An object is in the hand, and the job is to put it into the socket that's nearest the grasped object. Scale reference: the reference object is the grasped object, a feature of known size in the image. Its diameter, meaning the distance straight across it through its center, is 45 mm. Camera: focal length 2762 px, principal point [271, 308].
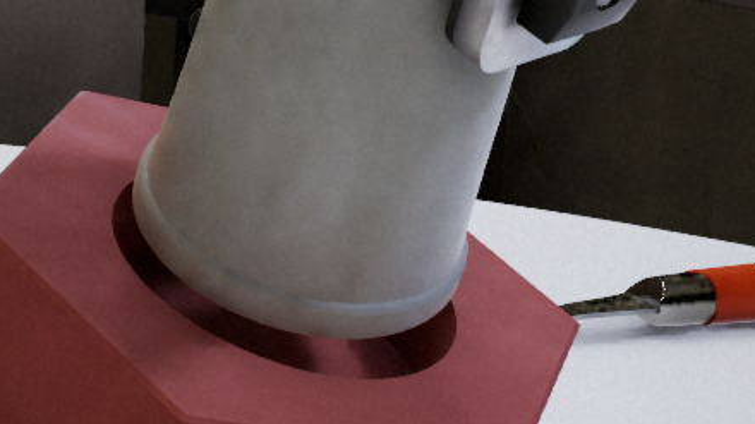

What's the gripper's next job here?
Tilt the object's tail end 4 degrees right and 6 degrees away from the camera, pivoting on its leading end. Then slide it straight in.
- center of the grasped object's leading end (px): [295, 236]
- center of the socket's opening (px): [286, 267]
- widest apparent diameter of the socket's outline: 365 px
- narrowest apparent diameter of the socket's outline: 174 px
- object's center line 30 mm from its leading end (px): [356, 48]
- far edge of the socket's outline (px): [317, 191]
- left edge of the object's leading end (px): [135, 179]
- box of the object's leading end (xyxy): [129, 136, 456, 344]
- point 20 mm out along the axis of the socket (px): [338, 142]
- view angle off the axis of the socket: 62 degrees
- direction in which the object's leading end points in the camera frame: [-0.25, 0.78, 0.58]
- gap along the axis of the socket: 4.3 mm
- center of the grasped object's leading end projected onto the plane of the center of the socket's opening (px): [284, 262]
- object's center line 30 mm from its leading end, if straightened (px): [374, 43]
